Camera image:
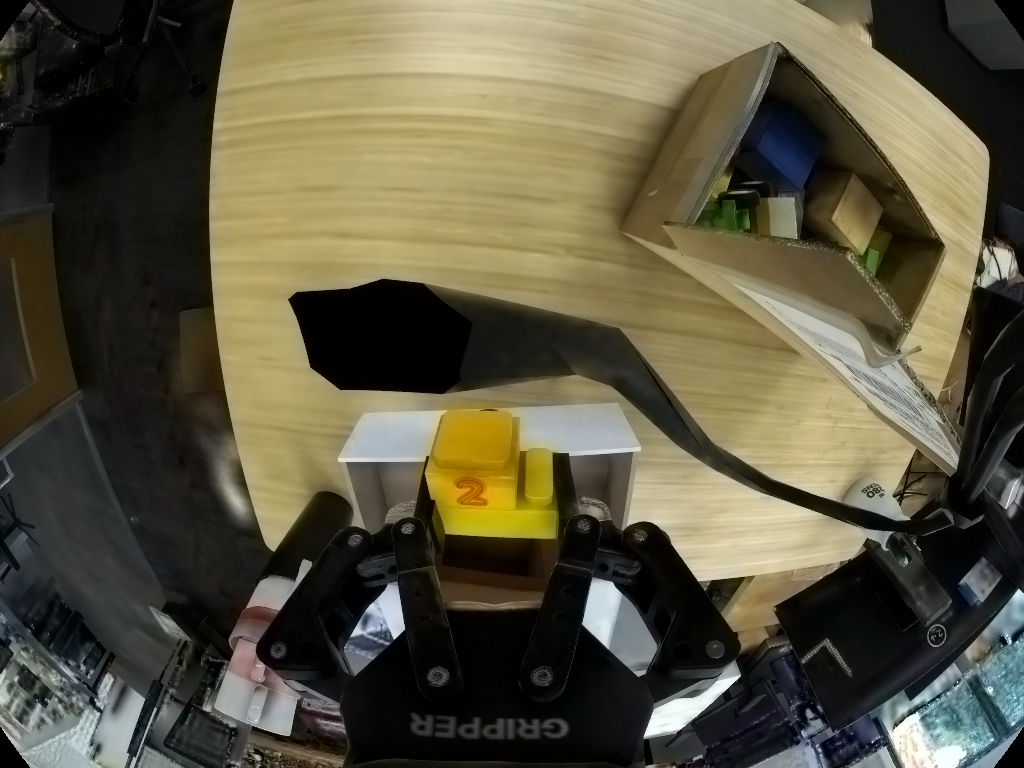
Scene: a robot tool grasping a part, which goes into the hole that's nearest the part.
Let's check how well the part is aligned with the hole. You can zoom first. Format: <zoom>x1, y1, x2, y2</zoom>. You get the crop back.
<zoom>300, 350, 590, 640</zoom>
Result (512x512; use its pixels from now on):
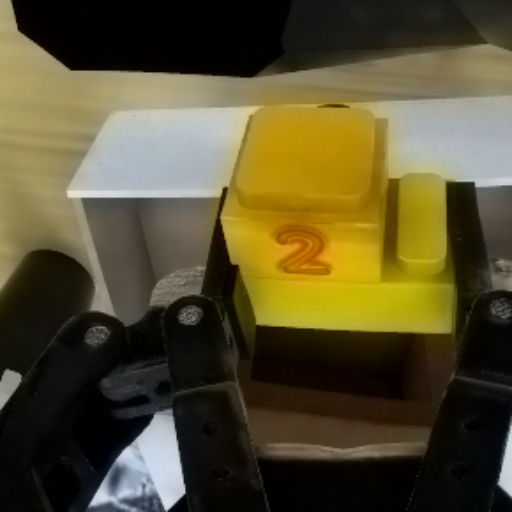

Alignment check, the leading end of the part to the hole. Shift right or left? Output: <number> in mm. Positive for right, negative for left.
2.7

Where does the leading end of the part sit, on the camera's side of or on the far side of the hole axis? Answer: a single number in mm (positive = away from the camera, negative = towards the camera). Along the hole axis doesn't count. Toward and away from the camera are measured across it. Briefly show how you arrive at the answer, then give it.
Leading end at (353, 276), hole at (342, 348)
Gap along the axis ≈ 36.1 mm
Pushed straight in, it lands at (325, 372)
Its miss has a component of 28.4 px towards the camera
Scale that way ≈ 2.54 px/mm
Offset = 28.4 / 2.54 = 11.2 mm
So: -11.2

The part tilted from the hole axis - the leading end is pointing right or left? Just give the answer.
Right

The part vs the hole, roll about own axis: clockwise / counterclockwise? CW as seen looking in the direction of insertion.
Clockwise

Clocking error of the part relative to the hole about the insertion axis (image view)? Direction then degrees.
CW 4 deg

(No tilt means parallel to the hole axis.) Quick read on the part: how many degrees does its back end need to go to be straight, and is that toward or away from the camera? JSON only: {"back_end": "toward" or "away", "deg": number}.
{"back_end": "away", "deg": 15}

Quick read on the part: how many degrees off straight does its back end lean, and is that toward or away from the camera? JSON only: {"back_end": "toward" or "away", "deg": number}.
{"back_end": "toward", "deg": 15}

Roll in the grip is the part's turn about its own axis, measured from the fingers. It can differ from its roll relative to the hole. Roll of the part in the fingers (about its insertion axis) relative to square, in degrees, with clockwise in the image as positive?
4°

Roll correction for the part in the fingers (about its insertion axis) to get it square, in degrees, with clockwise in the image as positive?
-4°

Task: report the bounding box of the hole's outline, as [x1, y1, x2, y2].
[250, 294, 433, 403]

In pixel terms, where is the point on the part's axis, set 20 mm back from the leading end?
(349, 223)

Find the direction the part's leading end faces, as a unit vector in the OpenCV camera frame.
[0.02, 0.80, 0.59]

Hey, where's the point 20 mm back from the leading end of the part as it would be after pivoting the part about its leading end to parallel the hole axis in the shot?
(371, 212)
